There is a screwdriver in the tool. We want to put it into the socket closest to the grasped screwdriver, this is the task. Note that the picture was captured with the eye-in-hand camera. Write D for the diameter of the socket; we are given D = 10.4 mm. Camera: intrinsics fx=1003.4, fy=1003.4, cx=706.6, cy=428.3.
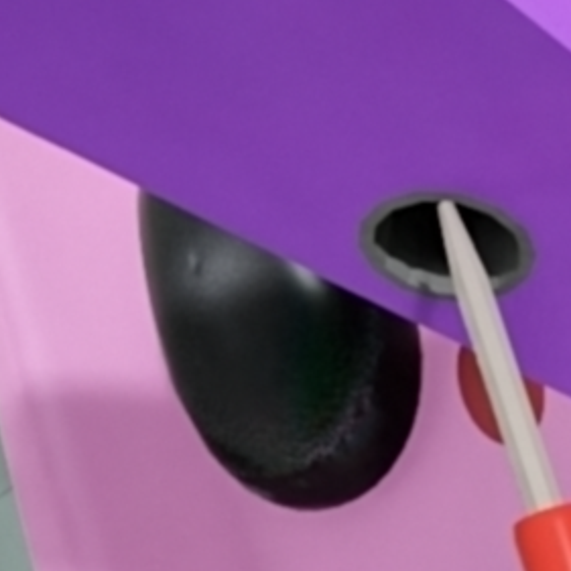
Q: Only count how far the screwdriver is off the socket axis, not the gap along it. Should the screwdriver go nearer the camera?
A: No
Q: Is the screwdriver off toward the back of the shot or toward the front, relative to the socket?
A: Toward the front
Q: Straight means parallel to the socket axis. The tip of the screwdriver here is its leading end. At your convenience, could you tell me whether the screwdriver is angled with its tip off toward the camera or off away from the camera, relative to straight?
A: Toward
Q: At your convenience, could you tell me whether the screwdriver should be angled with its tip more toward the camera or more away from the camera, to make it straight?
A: Away
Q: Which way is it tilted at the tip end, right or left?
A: left
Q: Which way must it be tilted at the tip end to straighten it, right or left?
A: right
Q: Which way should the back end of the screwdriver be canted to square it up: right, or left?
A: It should be canted left.
